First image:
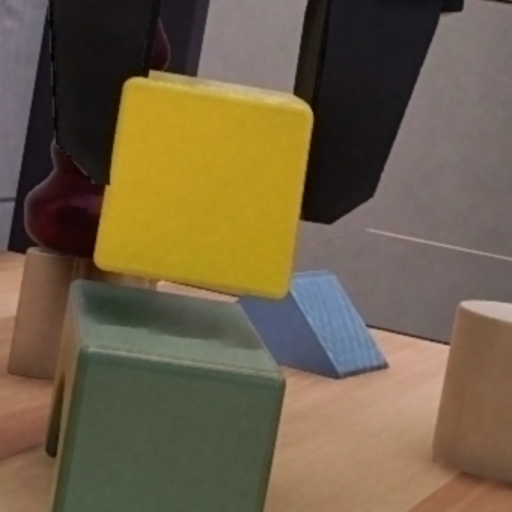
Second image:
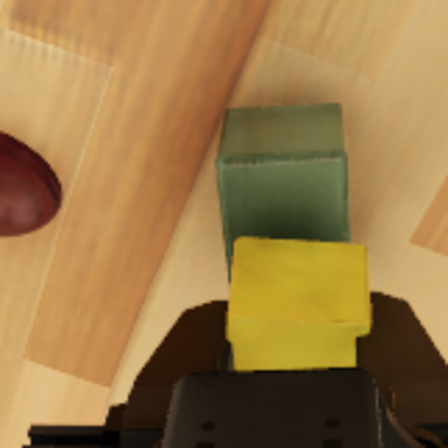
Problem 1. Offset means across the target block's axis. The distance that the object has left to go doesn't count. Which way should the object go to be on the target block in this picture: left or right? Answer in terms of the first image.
left

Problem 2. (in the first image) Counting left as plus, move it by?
2.2 mm

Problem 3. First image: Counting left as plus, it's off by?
-2.2 mm
